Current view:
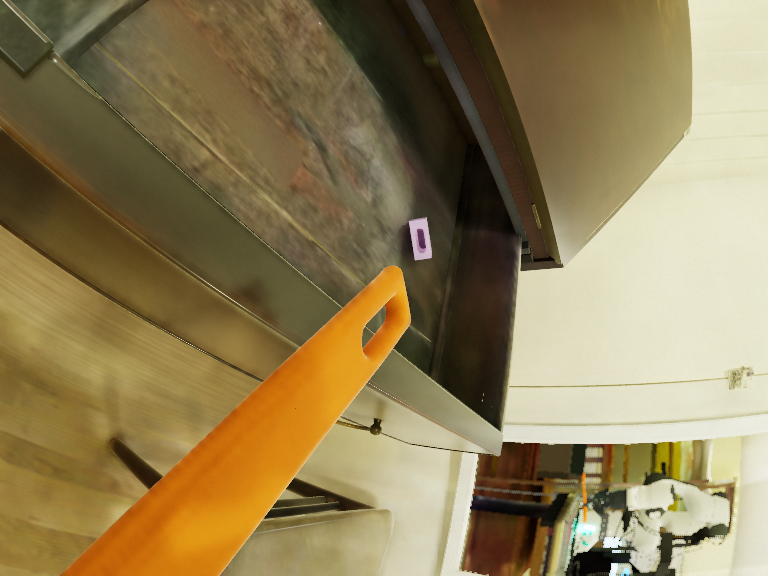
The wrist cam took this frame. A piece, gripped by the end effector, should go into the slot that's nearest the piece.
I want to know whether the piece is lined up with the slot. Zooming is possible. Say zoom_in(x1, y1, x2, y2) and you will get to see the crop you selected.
zoom_in(230, 170, 460, 400)
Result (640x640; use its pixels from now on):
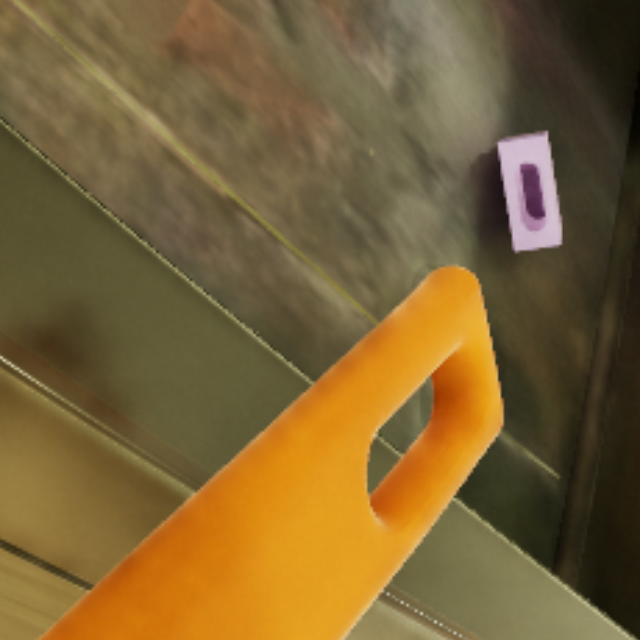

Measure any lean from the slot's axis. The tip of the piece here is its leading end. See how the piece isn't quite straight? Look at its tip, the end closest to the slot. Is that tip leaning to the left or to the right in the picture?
Right

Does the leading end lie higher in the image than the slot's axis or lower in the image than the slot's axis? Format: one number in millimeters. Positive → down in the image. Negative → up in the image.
-1.2

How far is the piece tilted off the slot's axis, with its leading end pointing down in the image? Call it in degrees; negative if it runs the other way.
-11

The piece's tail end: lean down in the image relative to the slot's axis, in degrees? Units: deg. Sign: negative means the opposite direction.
+11
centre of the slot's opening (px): (530, 197)
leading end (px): (472, 347)
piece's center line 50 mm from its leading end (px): (263, 596)
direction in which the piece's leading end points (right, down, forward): [0.36, -0.38, 0.85]

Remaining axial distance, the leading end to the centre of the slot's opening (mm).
Unclear when looking along the axis: roughly 198 to 233 mm. A look from the side would help.
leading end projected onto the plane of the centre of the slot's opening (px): (533, 193)
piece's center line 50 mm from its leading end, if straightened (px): (411, 500)
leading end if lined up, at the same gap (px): (464, 357)
